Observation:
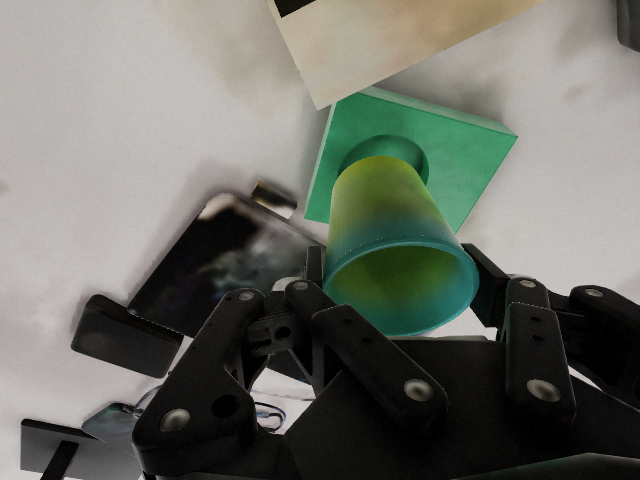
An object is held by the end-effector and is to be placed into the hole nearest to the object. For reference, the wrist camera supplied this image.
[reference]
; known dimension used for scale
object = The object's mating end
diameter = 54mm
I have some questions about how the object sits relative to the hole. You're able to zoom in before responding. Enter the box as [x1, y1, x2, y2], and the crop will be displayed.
[240, 120, 500, 380]
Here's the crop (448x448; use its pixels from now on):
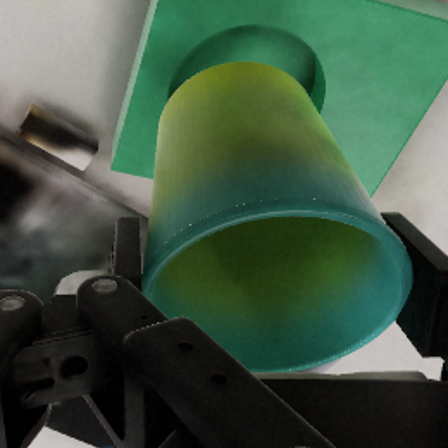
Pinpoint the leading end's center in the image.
(234, 126)
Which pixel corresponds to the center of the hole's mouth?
(245, 101)
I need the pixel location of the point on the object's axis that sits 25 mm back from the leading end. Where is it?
(244, 173)
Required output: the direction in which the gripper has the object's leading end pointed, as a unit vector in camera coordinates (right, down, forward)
[0.00, -0.69, 0.73]
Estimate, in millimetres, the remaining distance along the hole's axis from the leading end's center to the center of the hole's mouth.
20.9 mm
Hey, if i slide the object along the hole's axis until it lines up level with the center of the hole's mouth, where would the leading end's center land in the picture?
(227, 96)
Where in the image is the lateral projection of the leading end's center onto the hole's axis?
(254, 130)
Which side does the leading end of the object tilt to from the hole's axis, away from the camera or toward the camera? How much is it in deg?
5 degrees toward
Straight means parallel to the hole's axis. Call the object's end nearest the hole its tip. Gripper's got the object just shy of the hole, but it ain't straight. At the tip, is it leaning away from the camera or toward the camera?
Toward
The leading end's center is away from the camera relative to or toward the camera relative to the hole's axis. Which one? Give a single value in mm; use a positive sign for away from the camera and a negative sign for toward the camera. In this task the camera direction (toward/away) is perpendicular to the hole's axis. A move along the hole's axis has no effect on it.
-3.8
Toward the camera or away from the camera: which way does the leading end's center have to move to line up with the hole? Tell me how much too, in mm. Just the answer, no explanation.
3.8 mm away
